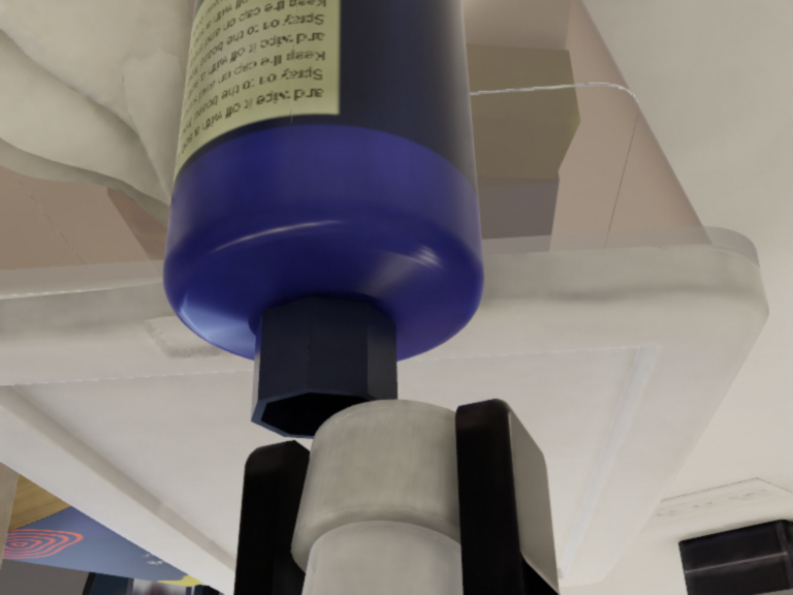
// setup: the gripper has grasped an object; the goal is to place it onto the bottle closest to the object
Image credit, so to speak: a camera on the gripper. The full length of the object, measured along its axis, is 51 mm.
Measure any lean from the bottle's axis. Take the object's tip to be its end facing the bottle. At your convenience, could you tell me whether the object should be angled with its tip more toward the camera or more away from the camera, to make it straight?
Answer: Toward
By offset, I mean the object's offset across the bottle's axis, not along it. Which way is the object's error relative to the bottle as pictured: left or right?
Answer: Right
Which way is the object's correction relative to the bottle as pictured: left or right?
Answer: Left
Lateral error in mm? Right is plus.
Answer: 12.0 mm
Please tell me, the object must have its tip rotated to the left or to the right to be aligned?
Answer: To the left.
